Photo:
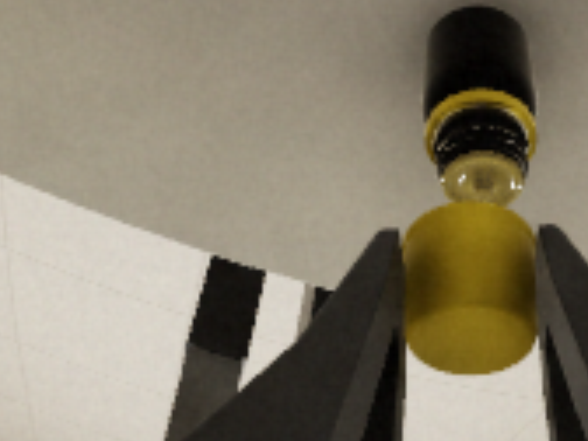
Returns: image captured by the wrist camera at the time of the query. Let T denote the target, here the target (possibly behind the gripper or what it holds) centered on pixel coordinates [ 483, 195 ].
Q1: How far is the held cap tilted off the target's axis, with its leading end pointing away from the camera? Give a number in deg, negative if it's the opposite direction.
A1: 3

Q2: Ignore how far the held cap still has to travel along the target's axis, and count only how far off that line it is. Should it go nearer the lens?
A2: No

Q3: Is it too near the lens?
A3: Yes

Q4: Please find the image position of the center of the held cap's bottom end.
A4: (469, 249)

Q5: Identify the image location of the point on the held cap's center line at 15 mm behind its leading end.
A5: (471, 321)

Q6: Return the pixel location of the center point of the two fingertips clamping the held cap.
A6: (469, 256)

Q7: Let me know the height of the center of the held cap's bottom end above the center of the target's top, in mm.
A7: 18.7 mm

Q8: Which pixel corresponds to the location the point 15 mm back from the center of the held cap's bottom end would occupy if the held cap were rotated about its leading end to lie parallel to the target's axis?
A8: (471, 324)

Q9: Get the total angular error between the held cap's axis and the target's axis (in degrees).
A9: 3°
